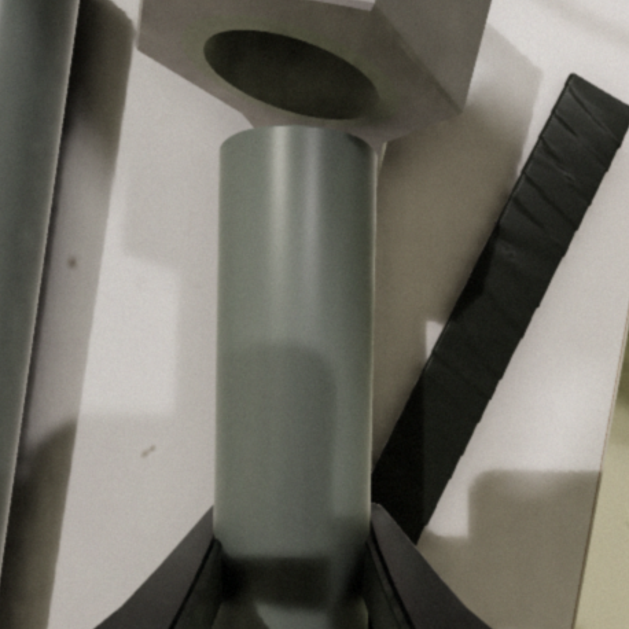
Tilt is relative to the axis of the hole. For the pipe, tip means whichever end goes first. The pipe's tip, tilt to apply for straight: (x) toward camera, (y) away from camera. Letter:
x

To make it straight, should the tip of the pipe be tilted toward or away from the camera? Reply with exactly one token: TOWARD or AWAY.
TOWARD

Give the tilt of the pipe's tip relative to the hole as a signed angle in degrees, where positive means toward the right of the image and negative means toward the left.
-12°

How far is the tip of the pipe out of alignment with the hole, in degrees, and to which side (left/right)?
12 degrees, left

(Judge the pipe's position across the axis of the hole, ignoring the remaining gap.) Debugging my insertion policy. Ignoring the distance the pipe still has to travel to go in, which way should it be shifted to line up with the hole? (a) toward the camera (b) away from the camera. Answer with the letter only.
a

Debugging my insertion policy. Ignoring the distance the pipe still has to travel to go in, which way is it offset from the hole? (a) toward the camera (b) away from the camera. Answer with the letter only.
b

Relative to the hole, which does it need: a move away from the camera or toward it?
toward

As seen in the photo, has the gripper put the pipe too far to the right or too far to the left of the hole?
It has put it too far to the right.

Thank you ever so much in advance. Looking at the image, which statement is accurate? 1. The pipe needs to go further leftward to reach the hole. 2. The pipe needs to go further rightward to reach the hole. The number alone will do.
1

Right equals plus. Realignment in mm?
-4 mm
